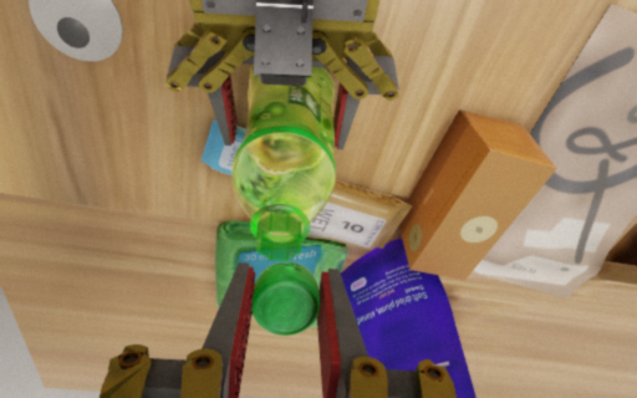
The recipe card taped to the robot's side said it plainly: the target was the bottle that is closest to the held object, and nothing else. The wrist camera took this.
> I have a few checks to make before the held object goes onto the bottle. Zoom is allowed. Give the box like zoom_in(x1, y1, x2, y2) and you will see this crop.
zoom_in(200, 200, 370, 370)
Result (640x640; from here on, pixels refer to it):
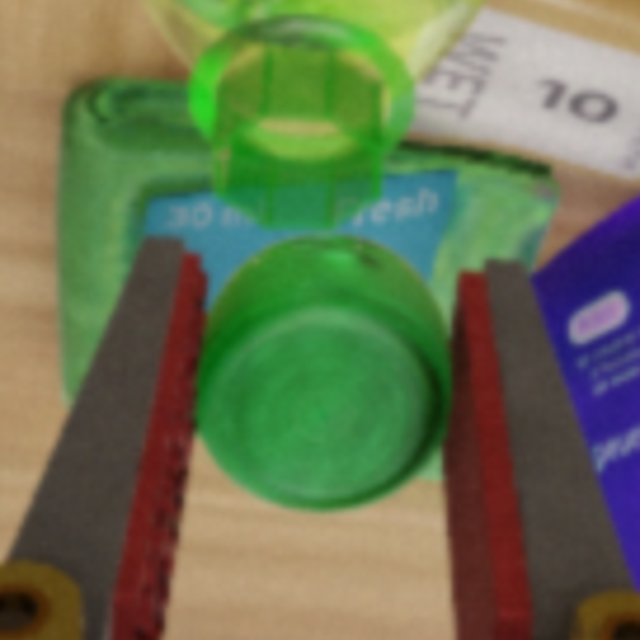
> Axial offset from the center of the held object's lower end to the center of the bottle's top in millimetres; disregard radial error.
26.1 mm
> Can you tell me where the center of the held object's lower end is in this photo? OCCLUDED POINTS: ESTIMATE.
[325, 333]
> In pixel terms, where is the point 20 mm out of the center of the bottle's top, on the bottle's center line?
[289, 290]
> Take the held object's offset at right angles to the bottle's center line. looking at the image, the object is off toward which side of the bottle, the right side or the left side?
the right side
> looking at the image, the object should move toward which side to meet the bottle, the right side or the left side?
the left side
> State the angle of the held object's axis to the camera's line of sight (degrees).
32
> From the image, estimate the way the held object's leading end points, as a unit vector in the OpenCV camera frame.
[-0.06, -0.34, 0.94]
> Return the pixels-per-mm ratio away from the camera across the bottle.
5.1
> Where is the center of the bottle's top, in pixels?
[297, 173]
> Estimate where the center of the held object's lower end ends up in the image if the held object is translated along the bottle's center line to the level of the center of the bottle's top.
[333, 177]
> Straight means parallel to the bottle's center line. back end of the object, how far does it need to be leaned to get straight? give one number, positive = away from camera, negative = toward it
+20°
